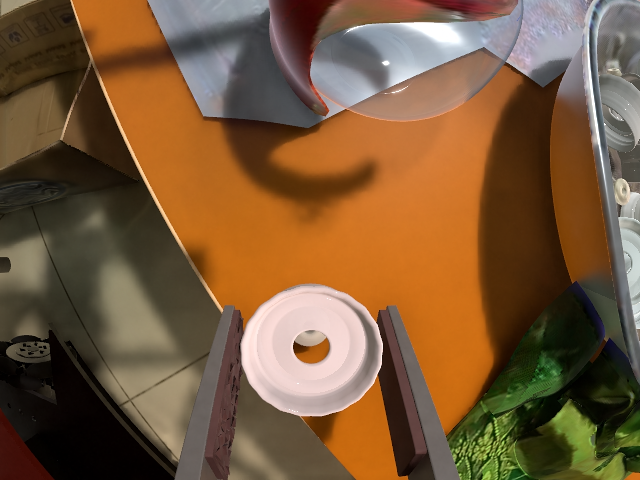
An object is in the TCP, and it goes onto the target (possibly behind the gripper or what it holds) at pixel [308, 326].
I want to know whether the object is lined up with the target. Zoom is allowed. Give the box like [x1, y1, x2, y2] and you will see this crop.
[220, 240, 390, 410]
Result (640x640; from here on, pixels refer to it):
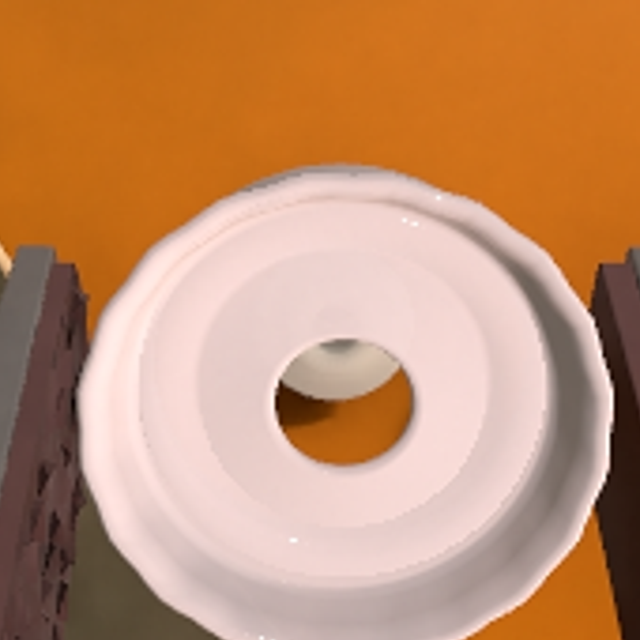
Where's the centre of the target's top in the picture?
(334, 326)
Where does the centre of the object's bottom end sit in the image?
(339, 358)
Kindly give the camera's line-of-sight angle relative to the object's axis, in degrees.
18
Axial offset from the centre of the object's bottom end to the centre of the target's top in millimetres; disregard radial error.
Can't tell exactly when looking along the axis: probably 0 to 4 mm. A side view would help.
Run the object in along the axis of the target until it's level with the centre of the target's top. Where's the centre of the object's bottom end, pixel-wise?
(339, 355)
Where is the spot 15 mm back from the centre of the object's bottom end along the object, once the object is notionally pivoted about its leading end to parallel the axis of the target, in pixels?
(343, 400)
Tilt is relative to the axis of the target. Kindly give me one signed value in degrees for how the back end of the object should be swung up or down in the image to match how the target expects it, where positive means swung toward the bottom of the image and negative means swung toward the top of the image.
-3°
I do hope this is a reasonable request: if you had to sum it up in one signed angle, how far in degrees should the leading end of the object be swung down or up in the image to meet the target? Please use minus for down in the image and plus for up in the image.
-3°
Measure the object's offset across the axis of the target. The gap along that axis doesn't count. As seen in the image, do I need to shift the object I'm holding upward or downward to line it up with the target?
upward
